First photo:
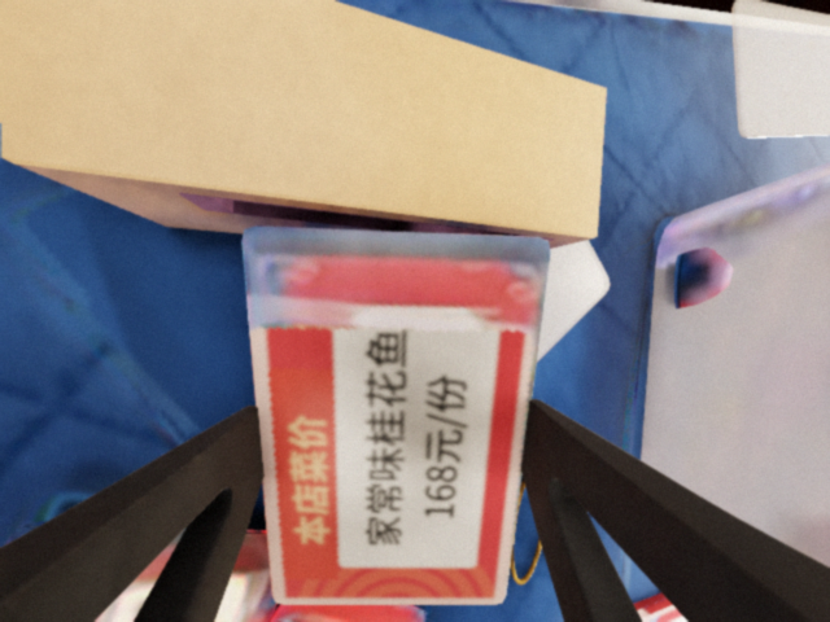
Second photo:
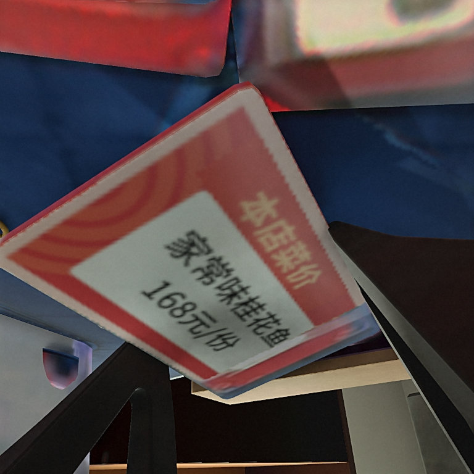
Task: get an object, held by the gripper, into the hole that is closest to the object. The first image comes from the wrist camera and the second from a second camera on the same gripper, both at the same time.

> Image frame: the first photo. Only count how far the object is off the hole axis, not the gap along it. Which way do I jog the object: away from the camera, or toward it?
away
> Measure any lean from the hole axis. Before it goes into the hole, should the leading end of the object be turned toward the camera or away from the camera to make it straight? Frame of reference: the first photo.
away
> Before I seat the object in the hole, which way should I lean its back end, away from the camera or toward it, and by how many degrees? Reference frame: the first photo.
Toward the camera, by 9 degrees.
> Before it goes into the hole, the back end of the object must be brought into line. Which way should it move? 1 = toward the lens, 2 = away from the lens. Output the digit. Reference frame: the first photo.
1
